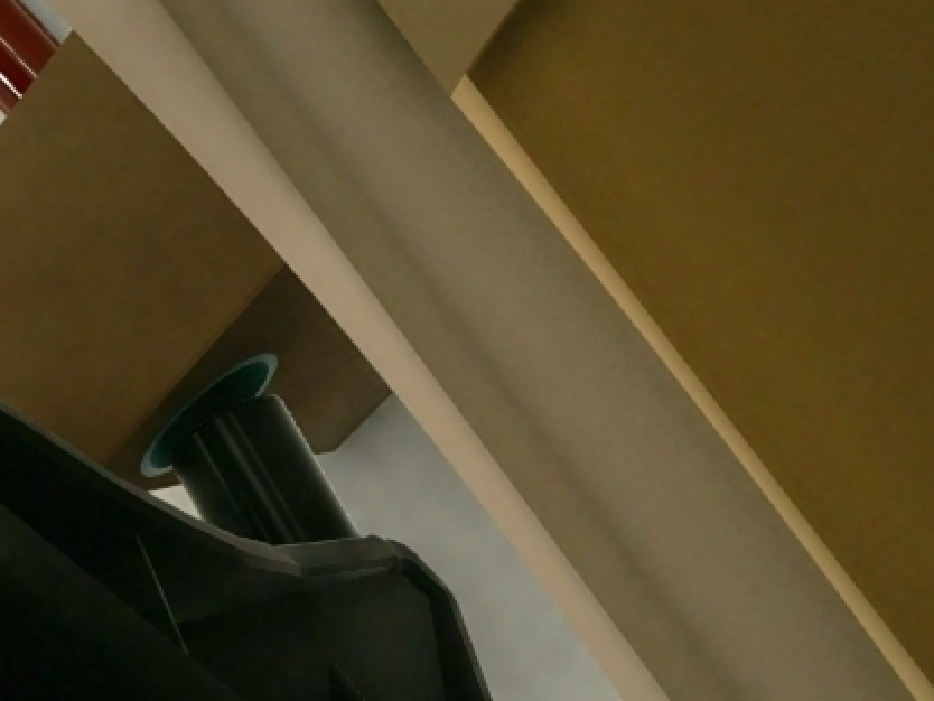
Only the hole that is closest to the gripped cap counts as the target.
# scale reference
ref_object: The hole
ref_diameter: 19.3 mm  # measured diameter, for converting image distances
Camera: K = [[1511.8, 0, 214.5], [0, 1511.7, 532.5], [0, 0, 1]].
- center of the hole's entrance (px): (209, 416)
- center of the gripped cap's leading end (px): (223, 427)
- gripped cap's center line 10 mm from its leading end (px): (263, 497)
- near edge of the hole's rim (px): (195, 400)
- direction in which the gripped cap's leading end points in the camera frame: [-0.48, -0.86, 0.20]
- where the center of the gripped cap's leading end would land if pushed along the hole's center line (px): (207, 409)
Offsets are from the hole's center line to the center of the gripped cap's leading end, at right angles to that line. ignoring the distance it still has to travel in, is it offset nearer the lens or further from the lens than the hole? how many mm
nearer the lens, 3.3 mm
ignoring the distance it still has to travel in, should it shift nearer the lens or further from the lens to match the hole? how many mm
further from the lens, 3.3 mm
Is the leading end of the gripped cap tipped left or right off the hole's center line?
right
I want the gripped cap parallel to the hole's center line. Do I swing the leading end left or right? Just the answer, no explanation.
left
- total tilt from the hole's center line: 11°
